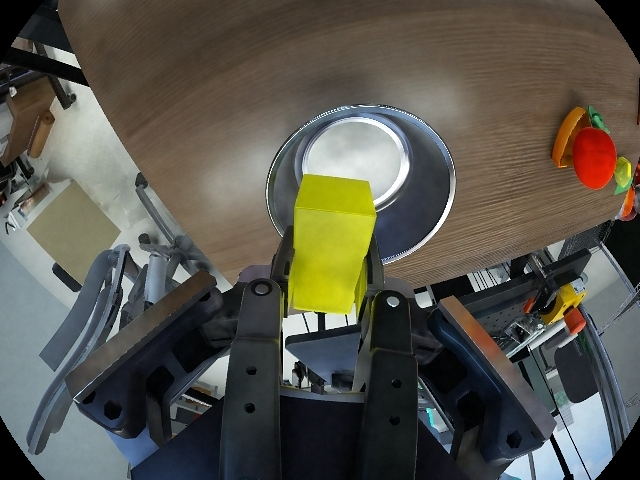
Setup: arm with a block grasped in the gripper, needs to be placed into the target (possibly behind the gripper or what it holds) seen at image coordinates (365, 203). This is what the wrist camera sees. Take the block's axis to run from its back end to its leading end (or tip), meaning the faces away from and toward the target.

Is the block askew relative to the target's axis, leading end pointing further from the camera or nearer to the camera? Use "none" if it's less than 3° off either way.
Further
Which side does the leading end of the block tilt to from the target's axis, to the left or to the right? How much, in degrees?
Right, 4.1°
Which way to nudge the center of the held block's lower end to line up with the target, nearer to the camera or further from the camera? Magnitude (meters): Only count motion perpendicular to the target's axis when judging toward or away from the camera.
Further, 0.0062 m
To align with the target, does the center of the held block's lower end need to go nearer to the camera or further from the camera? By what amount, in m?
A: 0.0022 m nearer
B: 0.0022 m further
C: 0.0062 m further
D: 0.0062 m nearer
C
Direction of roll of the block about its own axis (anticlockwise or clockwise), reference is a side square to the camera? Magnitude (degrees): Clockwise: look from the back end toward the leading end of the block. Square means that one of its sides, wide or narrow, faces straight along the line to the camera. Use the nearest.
Clockwise, 2.8°
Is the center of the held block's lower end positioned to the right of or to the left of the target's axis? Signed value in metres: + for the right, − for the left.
-0.0216
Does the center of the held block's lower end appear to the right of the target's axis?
No
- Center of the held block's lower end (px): [330, 230]
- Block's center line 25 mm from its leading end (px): [327, 264]
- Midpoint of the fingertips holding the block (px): [328, 247]
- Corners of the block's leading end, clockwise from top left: [304, 172], [369, 180], [349, 274], [299, 268]
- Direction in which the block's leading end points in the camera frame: [0.07, -0.61, 0.79]
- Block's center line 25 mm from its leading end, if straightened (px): [332, 267]
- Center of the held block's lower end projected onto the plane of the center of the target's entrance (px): [327, 201]
